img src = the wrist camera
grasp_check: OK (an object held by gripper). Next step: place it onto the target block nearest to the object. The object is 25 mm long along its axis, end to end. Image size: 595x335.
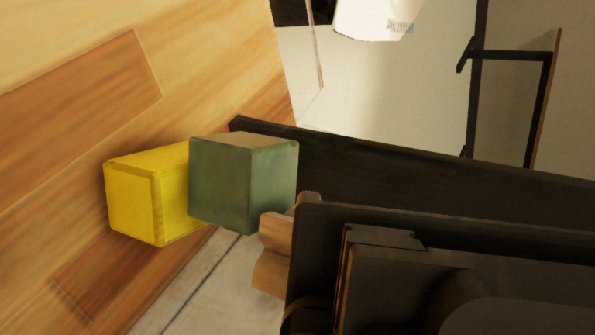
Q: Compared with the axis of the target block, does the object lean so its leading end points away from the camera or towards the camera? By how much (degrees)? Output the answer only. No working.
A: 0°
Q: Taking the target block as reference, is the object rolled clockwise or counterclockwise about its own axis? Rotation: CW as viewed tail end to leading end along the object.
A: Clockwise
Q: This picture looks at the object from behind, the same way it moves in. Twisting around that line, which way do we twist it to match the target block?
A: Counterclockwise.
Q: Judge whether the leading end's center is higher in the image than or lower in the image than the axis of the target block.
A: Lower
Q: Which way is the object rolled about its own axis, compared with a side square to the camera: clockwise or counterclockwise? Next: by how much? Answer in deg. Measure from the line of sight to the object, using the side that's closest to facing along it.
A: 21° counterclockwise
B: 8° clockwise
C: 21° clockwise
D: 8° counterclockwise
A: A
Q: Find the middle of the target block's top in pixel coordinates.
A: (276, 186)
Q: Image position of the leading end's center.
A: (276, 243)
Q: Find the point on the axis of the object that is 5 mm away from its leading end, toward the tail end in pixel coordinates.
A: (288, 247)
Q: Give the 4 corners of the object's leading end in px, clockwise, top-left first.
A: (259, 213), (298, 204), (289, 268), (250, 288)
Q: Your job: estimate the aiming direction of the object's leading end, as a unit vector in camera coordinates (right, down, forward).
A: [-0.85, -0.18, 0.49]
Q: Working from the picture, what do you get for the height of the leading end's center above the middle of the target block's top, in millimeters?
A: 4
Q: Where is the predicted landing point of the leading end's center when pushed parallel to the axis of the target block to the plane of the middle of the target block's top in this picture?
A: (265, 240)
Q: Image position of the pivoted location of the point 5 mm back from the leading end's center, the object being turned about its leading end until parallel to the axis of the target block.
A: (288, 247)
